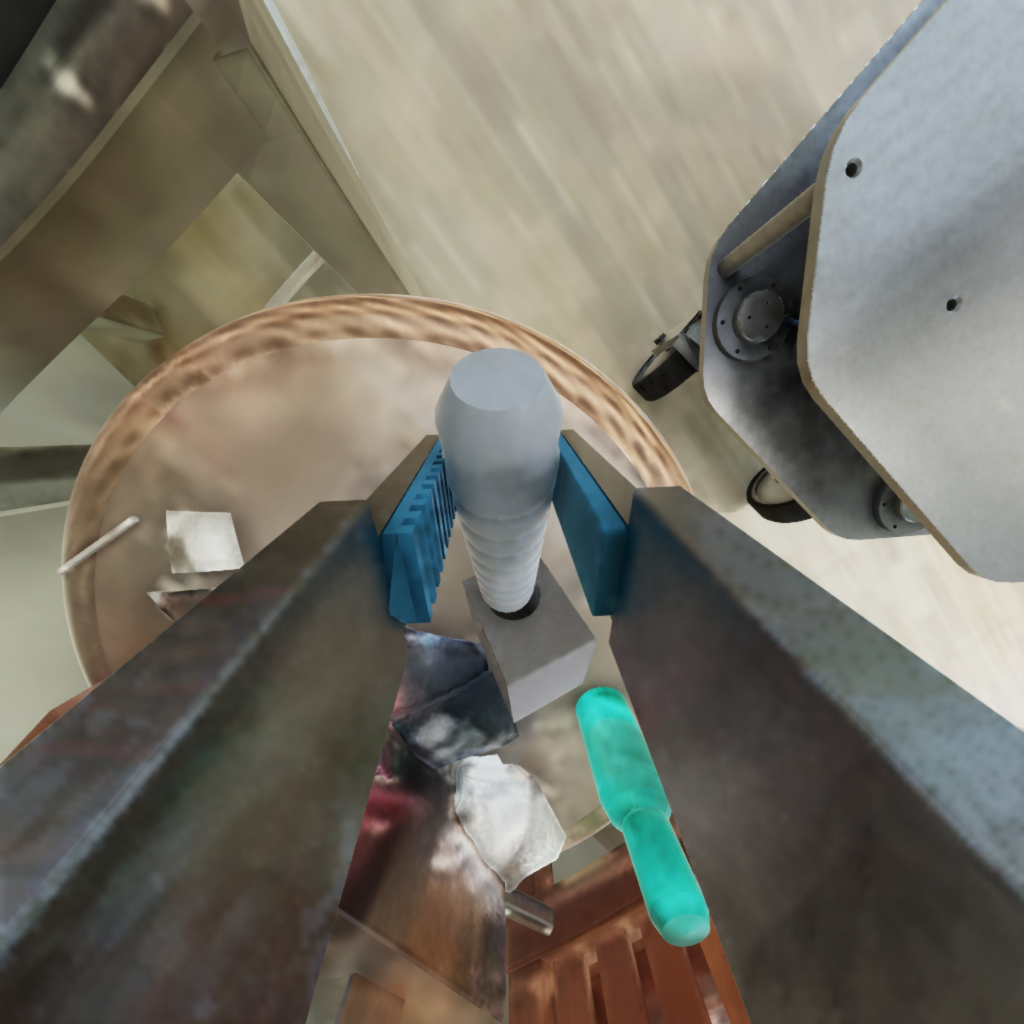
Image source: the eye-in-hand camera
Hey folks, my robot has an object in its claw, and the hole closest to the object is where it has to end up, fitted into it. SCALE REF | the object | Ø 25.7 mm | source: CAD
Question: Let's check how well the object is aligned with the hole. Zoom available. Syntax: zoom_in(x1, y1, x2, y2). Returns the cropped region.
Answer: zoom_in(340, 370, 640, 670)
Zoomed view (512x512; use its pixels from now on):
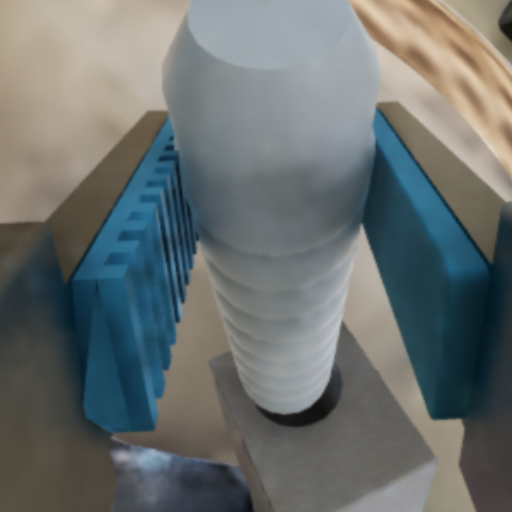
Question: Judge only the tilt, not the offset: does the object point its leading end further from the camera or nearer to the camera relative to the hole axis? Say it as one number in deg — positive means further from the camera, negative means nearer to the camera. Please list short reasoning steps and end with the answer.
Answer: If it were straight, the object would be seen about 32° from end-on
It's seen about 17° from end-on
Its rear end leans 32 - 17 = 15° nearer to the camera, so its leading end points further from the camera
=> +15
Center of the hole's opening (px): x=296, y=383
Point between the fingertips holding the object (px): x=275, y=160
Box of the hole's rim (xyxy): [250, 345, 341, 426]
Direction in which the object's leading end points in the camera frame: [0.00, 0.50, 0.87]
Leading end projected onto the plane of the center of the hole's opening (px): x=286, y=383
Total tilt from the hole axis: 16°
